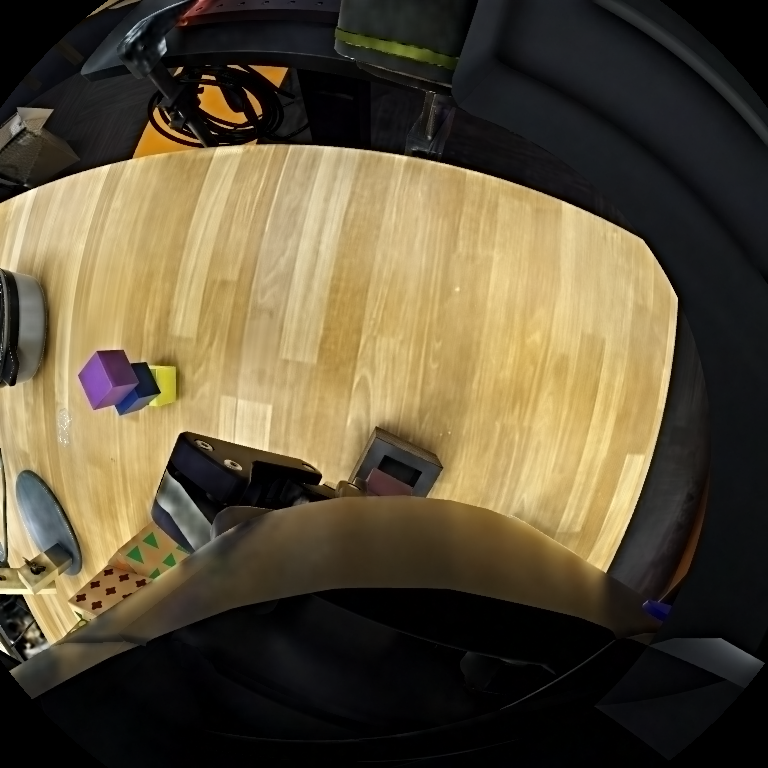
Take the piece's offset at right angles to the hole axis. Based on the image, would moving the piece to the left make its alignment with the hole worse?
Yes

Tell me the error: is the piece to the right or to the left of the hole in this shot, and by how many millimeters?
To the left, 7 millimeters

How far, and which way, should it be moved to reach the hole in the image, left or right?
7 mm right

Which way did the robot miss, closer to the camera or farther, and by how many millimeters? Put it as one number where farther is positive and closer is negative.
+2 mm

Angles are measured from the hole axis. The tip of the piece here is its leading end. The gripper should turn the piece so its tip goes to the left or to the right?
So the tip goes to the left.
